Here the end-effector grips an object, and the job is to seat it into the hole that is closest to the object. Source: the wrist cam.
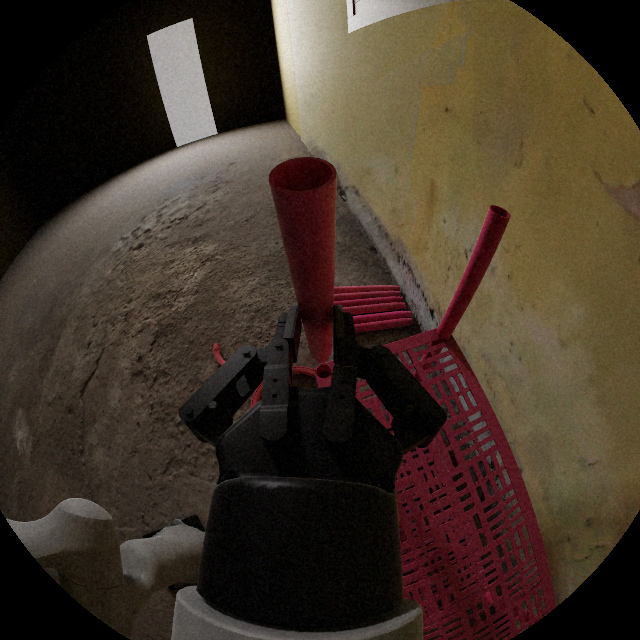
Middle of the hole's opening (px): (323, 371)
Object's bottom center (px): (321, 355)
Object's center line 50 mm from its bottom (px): (320, 343)
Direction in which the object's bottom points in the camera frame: [0.03, 0.39, 0.92]

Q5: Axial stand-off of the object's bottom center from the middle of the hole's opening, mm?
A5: Can't tell exactly at this size: roughly 42 to 79 mm. A closer look would help.
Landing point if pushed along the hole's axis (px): (324, 374)

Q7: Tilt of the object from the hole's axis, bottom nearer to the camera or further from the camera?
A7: Further

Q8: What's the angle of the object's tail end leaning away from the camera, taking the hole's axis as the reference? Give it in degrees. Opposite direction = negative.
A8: -13

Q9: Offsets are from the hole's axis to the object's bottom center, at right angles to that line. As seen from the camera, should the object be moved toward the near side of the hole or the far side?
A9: far

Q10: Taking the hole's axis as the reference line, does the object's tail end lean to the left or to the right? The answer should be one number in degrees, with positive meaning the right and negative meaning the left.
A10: 1
